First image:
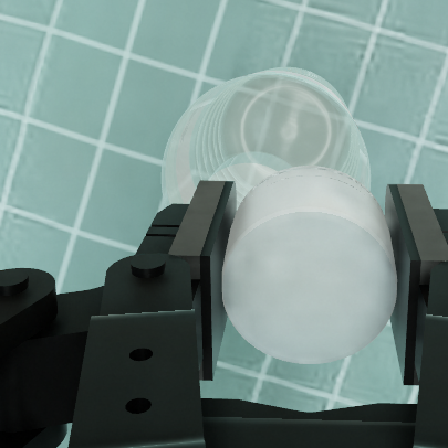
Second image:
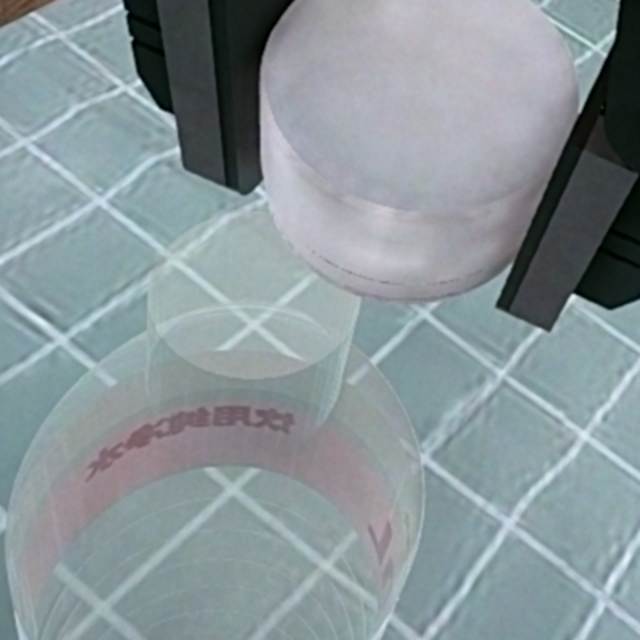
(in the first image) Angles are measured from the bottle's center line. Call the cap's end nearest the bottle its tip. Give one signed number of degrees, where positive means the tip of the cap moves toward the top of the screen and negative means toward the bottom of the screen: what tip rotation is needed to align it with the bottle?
-13
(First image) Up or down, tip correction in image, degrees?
Down 13°
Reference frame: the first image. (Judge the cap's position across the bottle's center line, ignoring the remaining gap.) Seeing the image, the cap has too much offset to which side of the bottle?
The right
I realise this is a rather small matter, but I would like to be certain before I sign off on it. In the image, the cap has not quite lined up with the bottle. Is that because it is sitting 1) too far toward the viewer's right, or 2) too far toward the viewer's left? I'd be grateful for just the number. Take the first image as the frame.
1
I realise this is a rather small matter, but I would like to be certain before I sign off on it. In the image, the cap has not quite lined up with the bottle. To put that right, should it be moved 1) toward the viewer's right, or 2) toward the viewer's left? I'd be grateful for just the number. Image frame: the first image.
2
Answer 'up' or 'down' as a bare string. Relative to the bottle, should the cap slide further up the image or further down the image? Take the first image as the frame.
down
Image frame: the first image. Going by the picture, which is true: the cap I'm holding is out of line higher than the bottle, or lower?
higher
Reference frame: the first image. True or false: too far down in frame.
False
